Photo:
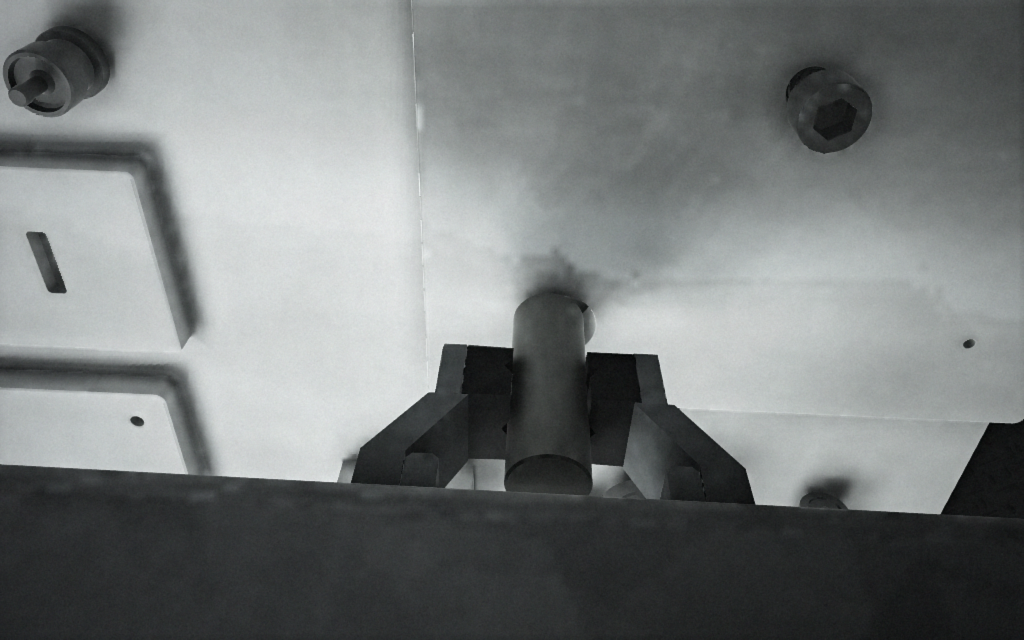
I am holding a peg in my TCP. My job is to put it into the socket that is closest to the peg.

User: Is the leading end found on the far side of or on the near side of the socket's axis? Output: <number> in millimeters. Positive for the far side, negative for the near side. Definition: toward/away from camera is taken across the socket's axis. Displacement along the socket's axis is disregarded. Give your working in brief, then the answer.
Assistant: Leading end at [548, 320], socket at [560, 325]
Gap along the axis ≈ 2.3 mm
Pushed straight in, it lands at [548, 314]
Its miss has a component of 11.4 px to the near side
Scale that way ≈ 3.44 px/mm
Offset = 11.4 / 3.44 = 3.3 mm
So: -3.3

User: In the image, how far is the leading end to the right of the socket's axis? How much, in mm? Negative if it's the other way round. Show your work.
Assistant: Leading end at [548, 320], socket at [560, 325]
Gap along the axis ≈ 2.3 mm
Pushed straight in, it lands at [548, 314]
Its miss has a component of 11.6 px left
Scale that way ≈ 4.25 px/mm
Offset = 11.6 / 4.25 = 2.7 mm
So: -2.7

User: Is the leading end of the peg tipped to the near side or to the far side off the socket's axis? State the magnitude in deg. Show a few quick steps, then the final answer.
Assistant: Leading end at [548, 320]
30 mm back along its center line: [548, 412]
If it were straight, that would be at [548, 407]
The difference has a component of 4.8 px to the far side
At about 3.7 px/mm, that's 4.8 / 3.7 = 1.3 mm
Its tail end leans asin(1.3 / 30) = 2° that way, so its leading end points to the near side
So: 2° to the near side

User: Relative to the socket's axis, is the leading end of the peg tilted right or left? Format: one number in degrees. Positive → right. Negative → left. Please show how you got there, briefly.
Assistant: Leading end at [548, 320]
30 mm back along its center line: [548, 412]
If it were straight, that would be at [548, 407]
The difference has a component of 0.8 px left
At about 4.98 px/mm, that's 0.8 / 4.98 = 0.2 mm
Its tail end leans asin(0.2 / 30) = 0° that way
So: 0

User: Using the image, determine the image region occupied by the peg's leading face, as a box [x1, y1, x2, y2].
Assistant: [513, 291, 583, 346]

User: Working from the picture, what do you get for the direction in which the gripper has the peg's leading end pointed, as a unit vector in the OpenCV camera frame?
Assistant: [0.04, -0.62, 0.78]

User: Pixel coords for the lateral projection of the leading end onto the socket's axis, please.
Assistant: [560, 331]

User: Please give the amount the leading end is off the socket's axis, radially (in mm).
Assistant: 4.3
